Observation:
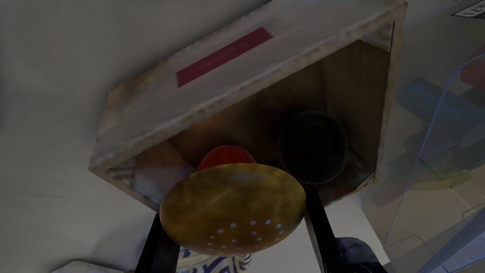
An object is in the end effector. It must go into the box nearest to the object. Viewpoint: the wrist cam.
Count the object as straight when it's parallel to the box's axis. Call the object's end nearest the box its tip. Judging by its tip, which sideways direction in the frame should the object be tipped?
Left
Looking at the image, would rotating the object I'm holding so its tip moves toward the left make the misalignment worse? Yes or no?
No
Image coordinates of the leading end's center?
(234, 205)
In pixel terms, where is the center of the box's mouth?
(281, 177)
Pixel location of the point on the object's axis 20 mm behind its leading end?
(238, 245)
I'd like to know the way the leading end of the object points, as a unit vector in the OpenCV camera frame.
[-0.11, -0.68, 0.72]
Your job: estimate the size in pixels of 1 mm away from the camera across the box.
1.0
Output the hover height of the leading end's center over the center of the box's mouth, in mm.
9.0 mm
